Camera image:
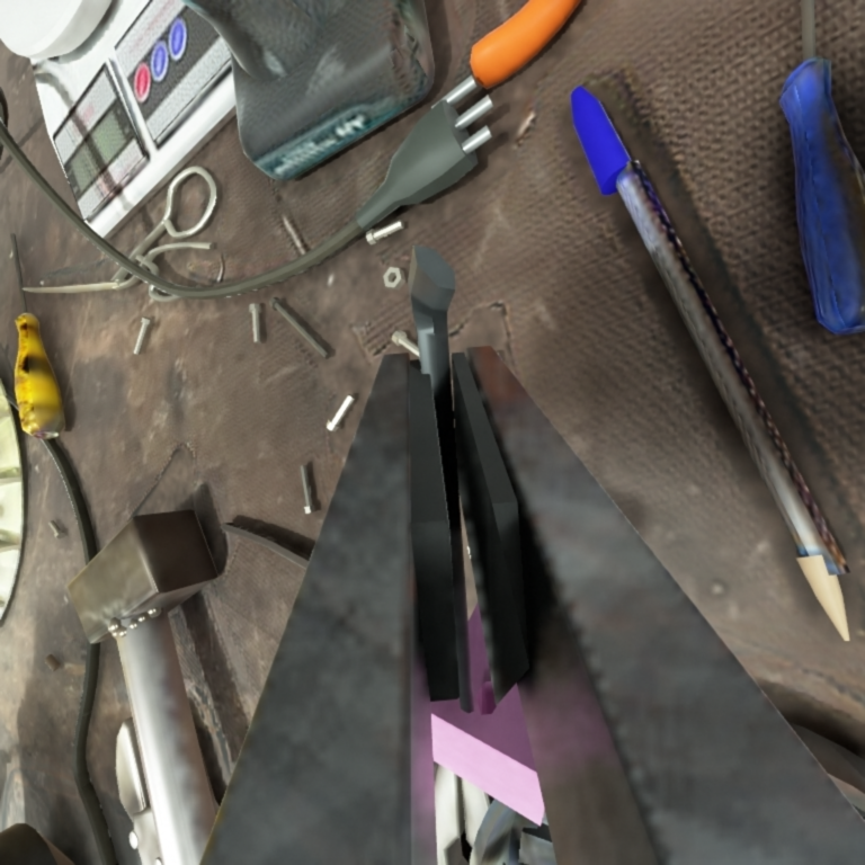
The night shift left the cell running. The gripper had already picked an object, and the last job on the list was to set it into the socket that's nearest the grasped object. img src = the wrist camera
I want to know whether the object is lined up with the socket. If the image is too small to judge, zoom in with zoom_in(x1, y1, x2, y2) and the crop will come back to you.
zoom_in(340, 540, 630, 830)
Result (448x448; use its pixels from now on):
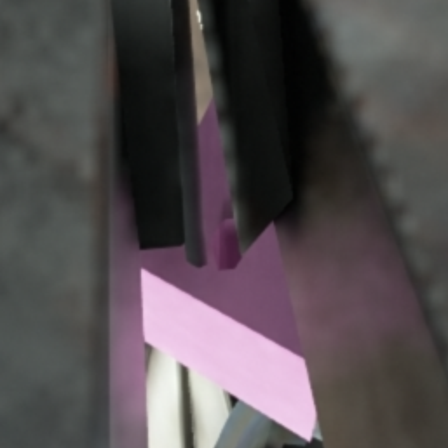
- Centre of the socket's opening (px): (229, 242)
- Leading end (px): (201, 266)
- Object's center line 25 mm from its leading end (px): (179, 55)
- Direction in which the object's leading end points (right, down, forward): [0.11, 0.98, 0.19]
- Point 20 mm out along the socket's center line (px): (227, 146)
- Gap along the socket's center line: 1.0 mm
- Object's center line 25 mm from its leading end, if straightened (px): (192, 141)
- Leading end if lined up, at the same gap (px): (229, 238)
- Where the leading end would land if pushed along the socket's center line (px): (202, 270)
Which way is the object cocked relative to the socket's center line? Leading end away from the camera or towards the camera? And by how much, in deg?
Towards, 25 degrees
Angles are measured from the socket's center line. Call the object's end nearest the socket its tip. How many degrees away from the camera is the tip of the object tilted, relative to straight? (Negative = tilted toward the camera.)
-25°
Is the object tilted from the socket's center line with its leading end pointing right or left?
Right
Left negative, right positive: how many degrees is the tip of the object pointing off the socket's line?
3°
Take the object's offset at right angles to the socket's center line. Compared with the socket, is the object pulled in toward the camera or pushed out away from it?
Pulled in
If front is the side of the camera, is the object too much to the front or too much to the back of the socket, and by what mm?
Too much to the front, 2.9 mm.
